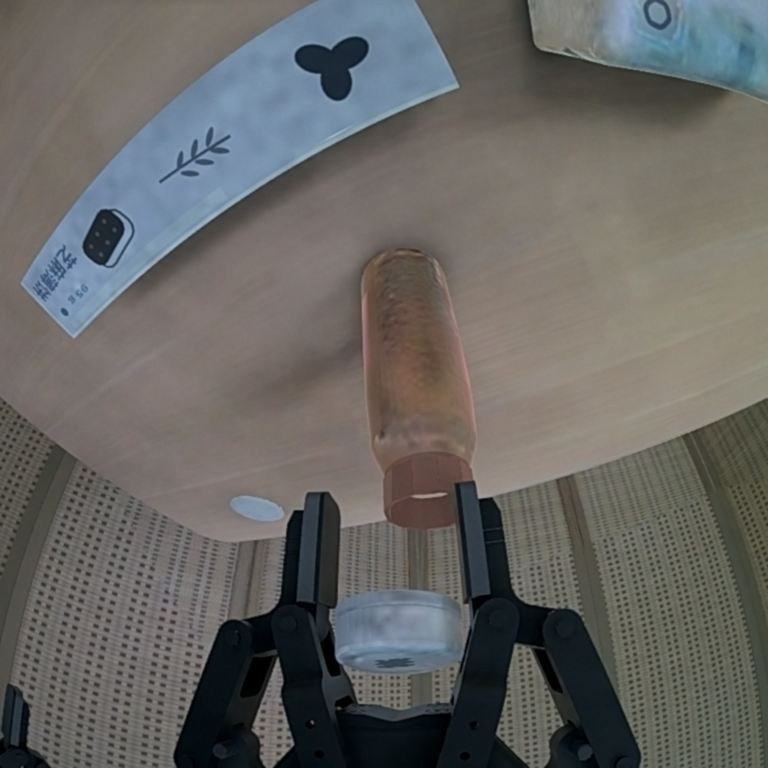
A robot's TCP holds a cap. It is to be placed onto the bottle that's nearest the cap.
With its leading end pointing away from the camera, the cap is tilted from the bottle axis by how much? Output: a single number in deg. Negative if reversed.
11
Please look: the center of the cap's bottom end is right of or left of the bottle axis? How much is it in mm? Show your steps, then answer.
Leading end at (397, 613), bottle at (431, 512)
Gap along the axis ≈ 38.1 mm
Pushed straight on, it lands at (396, 511)
Its miss has a component of 34.4 px left
Scale that way ≈ 2.72 px/mm
Offset = 34.4 / 2.72 = 12.6 mm
Answer: 12.6 mm left
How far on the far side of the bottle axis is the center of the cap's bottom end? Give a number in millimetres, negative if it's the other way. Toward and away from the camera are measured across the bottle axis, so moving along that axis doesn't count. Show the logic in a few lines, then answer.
Leading end at (397, 613), bottle at (431, 512)
Gap along the axis ≈ 38.1 mm
Pushed straight on, it lands at (396, 511)
Its miss has a component of 2.9 px closer to the camera
Scale that way ≈ 1.11 px/mm
Offset = 2.9 / 1.11 = 2.6 mm
Answer: -2.6
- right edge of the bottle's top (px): (477, 509)
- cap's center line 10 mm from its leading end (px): (398, 641)
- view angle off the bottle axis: 66°
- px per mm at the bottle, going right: 2.7
